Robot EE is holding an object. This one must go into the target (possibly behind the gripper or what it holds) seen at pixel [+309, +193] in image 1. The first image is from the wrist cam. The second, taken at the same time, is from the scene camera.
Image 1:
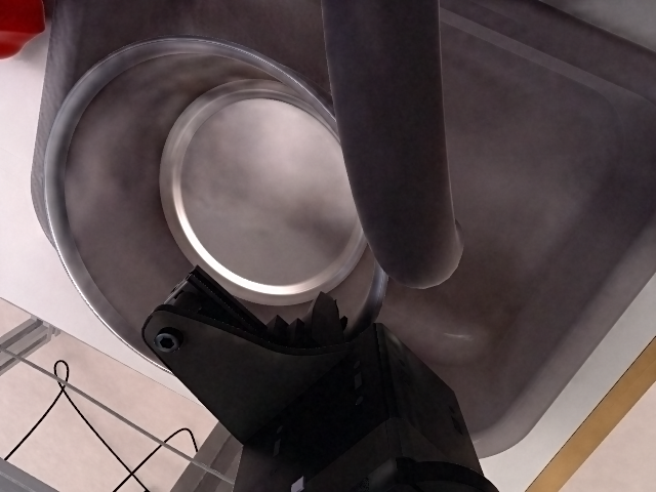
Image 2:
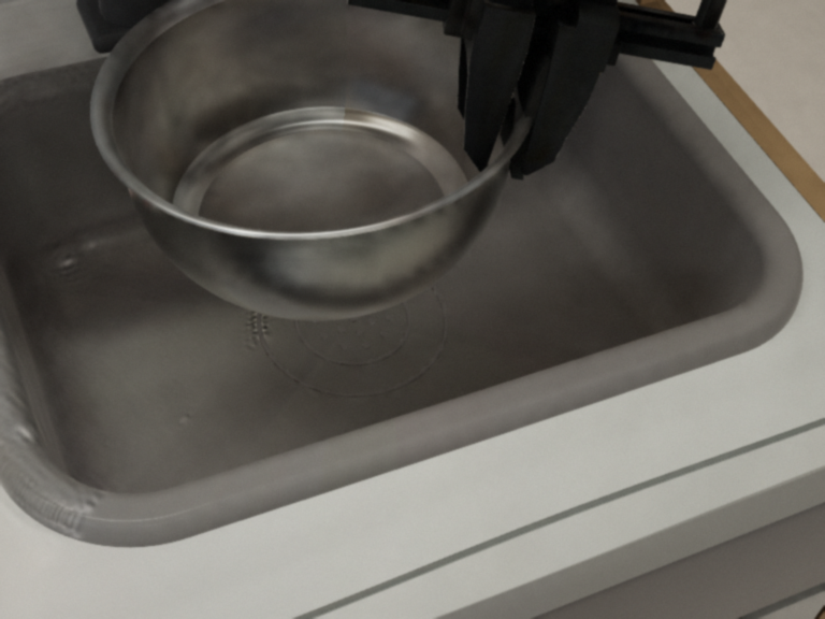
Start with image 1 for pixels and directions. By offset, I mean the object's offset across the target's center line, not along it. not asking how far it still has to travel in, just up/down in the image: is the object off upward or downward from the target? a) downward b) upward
a

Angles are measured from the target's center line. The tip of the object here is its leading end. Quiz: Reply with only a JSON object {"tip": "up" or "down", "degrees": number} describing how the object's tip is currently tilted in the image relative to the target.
{"tip": "down", "degrees": 3.2}

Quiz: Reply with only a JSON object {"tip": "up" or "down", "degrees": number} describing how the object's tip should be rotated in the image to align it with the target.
{"tip": "up", "degrees": 3.2}

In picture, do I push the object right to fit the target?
Yes

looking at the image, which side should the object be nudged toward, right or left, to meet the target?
right

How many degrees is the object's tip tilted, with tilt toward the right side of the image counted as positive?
1.7°

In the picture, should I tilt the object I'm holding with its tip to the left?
Yes
